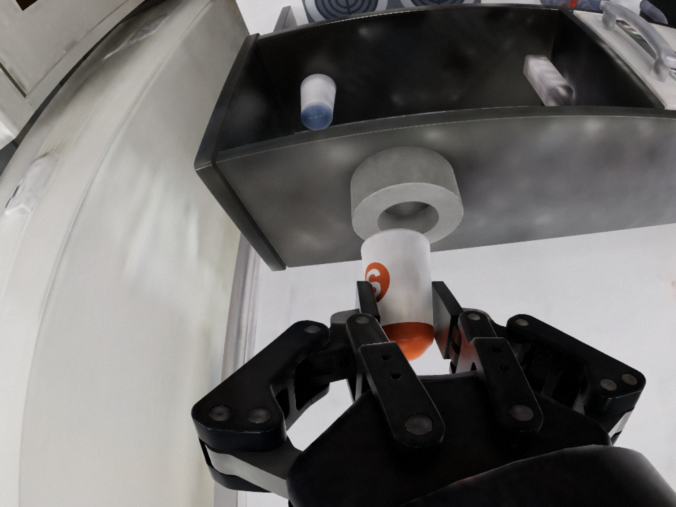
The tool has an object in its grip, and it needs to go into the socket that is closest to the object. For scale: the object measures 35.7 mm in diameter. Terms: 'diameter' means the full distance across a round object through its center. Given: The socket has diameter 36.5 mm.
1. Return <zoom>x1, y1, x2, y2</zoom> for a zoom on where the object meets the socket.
<zoom>260, 110, 540, 390</zoom>
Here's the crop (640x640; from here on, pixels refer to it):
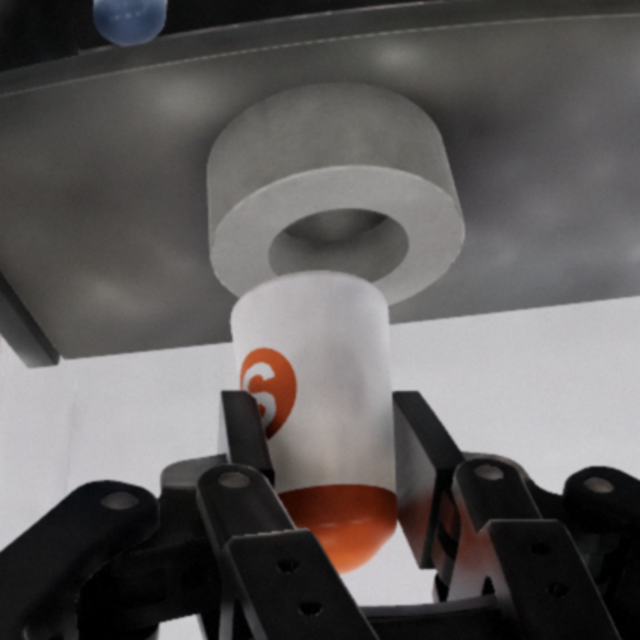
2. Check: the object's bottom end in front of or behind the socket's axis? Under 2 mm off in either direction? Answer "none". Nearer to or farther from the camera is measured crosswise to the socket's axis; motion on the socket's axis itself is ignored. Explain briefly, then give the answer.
Leading end at (308, 309), socket at (338, 252)
Gap along the axis ≈ 23.6 mm
Pushed straight in, it lands at (299, 226)
Its miss has a component of 30.6 px toward the viewer
Scale that way ≈ 2.34 px/mm
Offset = 30.6 / 2.34 = 13.1 mm
=> in front
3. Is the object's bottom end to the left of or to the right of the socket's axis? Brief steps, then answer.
Leading end at (308, 309), socket at (338, 252)
Gap along the axis ≈ 23.6 mm
Pushed straight in, it lands at (299, 226)
Its miss has a component of 35.6 px to the left
Scale that way ≈ 4.0 px/mm
Offset = 35.6 / 4.0 = 8.9 mm
=> left
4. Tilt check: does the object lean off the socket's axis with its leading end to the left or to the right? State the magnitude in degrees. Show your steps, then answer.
Leading end at (308, 309)
50 mm back along its center line: (327, 525)
If it were straight, that would be at (327, 524)
The difference has a component of 0.5 px to the left
At about 4.97 px/mm, that's 0.5 / 4.97 = 0.1 mm
Its rear end leans asin(0.1 / 50) = 0° that way
=> 0 degrees
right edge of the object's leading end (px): (385, 300)
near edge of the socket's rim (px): (334, 209)
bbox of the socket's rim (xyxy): [267, 208, 408, 291]
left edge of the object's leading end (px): (231, 318)
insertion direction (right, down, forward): [-0.01, -0.87, 0.50]
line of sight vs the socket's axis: 56 degrees
